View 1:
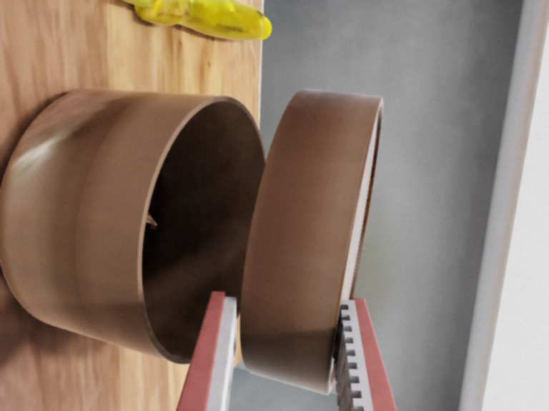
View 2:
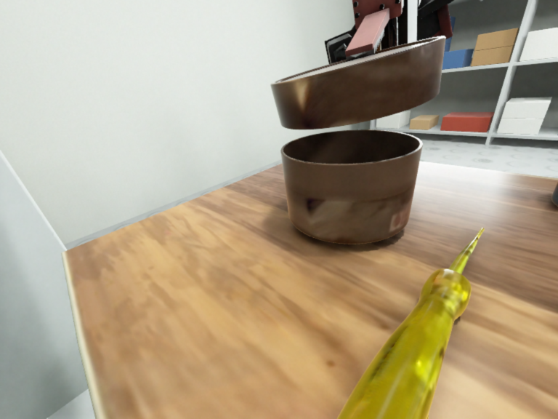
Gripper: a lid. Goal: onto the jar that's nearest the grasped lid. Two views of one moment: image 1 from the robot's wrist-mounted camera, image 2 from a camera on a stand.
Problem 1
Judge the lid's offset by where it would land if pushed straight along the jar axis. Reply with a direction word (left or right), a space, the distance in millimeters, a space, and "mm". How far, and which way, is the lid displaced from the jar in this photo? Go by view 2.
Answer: right 2.9 mm

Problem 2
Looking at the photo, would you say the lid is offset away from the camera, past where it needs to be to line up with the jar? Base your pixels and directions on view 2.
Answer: No

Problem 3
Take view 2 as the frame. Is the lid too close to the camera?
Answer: Yes.

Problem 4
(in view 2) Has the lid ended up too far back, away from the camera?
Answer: No

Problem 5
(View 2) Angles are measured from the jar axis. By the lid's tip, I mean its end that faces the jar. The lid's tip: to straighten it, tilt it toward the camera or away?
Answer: Toward, by 4°.

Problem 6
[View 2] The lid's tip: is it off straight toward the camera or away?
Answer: Away, by 4°.

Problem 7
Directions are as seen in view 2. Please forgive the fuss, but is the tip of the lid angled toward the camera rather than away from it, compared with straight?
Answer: No

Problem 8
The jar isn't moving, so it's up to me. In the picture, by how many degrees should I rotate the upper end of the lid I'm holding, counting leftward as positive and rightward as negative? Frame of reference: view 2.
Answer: -7°

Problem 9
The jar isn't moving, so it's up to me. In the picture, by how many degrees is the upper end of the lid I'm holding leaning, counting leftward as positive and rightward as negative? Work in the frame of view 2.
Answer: 7°
